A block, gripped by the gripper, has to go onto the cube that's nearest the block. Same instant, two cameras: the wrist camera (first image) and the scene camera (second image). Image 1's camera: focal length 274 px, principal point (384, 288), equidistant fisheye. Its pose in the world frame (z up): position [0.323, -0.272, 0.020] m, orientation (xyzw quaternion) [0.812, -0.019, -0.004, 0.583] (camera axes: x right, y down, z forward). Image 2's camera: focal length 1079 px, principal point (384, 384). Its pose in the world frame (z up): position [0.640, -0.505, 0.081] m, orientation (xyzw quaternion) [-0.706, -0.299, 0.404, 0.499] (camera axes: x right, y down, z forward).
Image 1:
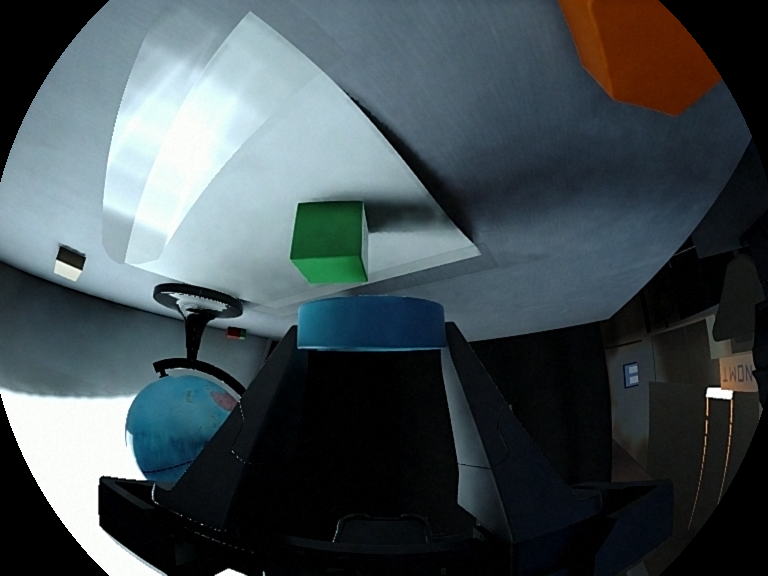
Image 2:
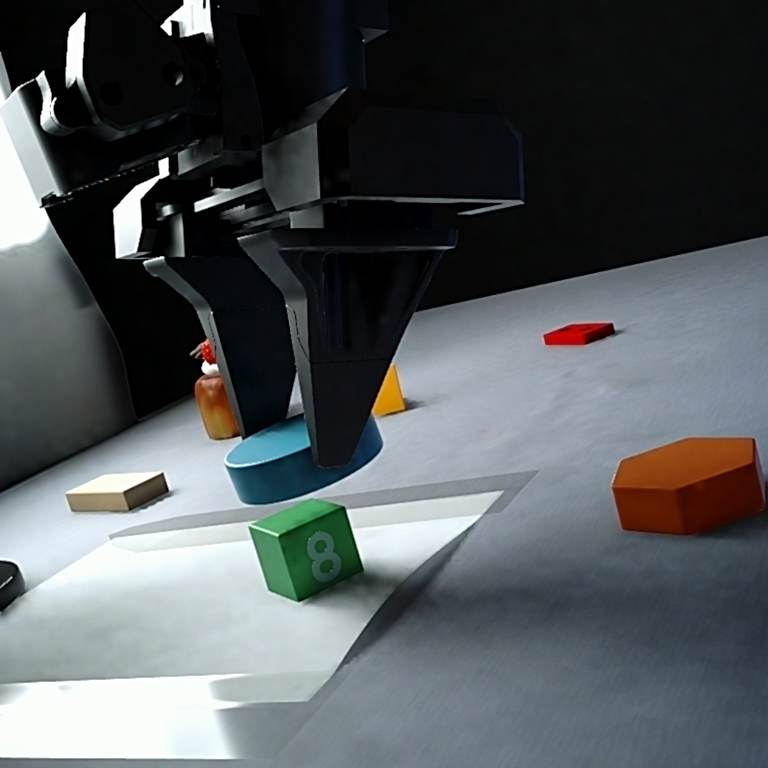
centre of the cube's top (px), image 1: (331, 272)
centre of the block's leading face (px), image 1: (371, 310)
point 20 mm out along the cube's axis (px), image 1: (329, 322)
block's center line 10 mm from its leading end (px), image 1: (371, 338)
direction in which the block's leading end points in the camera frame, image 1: [-0.01, -0.97, 0.24]
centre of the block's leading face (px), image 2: (311, 470)
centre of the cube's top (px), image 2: (295, 515)
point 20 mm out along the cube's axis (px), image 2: (278, 461)
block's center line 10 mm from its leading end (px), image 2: (301, 443)
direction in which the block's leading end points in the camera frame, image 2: [0.34, 0.92, 0.21]
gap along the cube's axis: 17 mm
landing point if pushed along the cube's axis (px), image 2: (325, 516)
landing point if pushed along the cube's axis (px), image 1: (371, 267)
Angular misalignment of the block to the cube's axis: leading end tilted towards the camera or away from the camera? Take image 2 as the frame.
away
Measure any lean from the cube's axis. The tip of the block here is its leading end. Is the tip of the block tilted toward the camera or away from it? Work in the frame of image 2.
away
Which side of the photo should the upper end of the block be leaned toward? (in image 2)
The right.
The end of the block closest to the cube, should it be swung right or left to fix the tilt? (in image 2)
It should be swung left.
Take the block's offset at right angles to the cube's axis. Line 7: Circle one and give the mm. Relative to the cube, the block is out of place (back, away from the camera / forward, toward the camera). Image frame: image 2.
Forward, toward the camera, 13 mm
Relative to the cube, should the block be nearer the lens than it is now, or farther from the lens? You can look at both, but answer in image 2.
Farther
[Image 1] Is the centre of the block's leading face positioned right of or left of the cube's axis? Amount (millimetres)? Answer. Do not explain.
right, 15 mm
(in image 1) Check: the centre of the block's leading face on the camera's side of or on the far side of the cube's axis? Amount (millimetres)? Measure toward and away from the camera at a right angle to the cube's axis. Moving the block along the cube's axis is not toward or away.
camera's side, 6 mm
